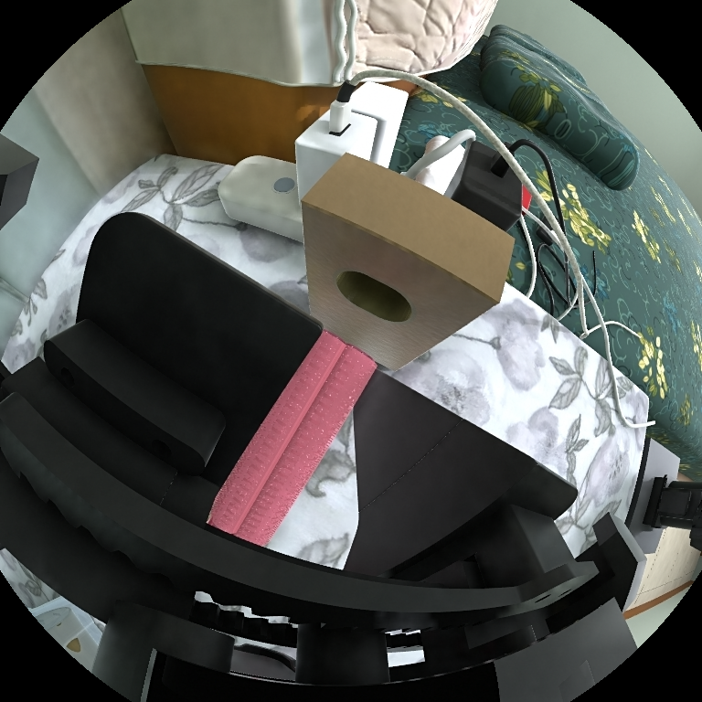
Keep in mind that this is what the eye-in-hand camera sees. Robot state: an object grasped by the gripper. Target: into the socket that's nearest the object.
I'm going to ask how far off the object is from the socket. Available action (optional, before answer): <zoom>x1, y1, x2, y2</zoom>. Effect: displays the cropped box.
<zoom>140, 150, 570, 580</zoom>
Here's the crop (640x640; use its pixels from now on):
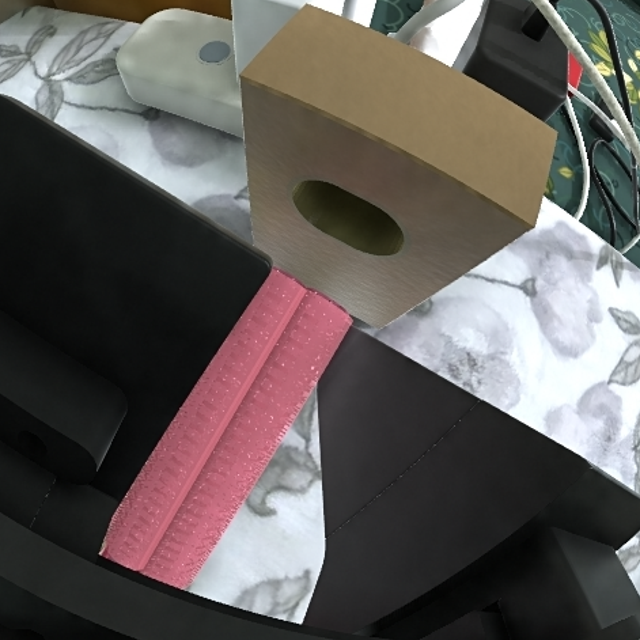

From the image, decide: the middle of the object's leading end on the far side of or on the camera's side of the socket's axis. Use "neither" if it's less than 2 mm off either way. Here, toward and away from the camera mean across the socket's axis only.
Far side

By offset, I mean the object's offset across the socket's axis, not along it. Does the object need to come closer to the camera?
Yes.

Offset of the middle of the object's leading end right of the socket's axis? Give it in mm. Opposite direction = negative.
-0.7

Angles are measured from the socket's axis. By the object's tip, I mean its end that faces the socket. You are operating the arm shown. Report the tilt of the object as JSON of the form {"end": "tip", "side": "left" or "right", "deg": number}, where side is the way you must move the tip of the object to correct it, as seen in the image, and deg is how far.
{"end": "tip", "side": "left", "deg": 2}

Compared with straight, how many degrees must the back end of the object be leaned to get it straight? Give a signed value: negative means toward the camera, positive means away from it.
-8°

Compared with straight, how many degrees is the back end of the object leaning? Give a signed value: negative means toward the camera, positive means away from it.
+8°

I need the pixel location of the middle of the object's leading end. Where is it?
(305, 289)

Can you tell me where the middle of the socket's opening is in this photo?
(346, 220)

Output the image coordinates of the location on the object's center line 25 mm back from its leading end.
(253, 378)

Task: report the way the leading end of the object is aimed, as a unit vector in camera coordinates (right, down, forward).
[0.51, -0.86, 0.10]

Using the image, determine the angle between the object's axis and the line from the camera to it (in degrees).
84

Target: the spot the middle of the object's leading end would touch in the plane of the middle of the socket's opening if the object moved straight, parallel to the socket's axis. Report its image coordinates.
(337, 231)

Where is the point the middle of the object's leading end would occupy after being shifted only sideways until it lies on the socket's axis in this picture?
(313, 282)

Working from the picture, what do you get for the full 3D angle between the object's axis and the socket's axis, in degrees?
9
